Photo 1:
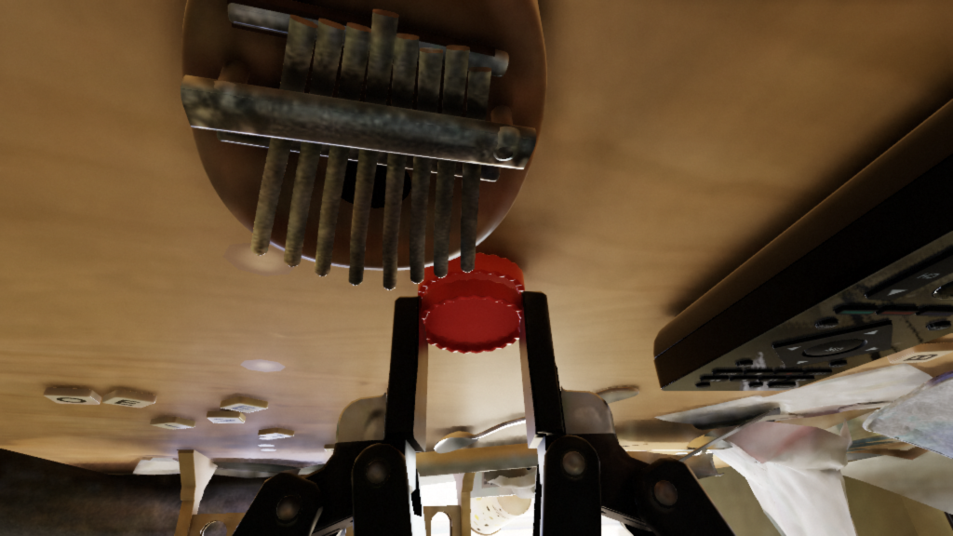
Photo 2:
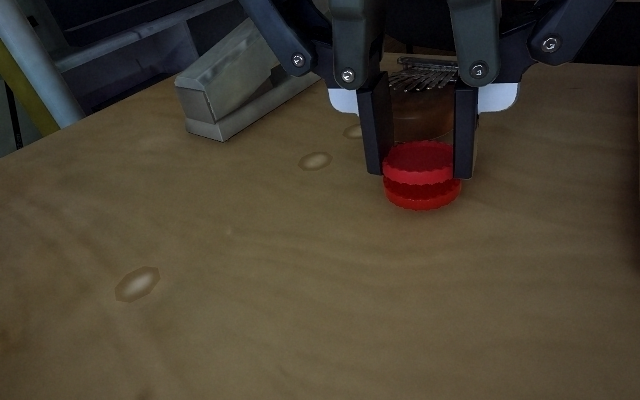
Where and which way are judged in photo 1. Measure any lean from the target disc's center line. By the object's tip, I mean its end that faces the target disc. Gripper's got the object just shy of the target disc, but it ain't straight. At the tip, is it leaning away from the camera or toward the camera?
Away
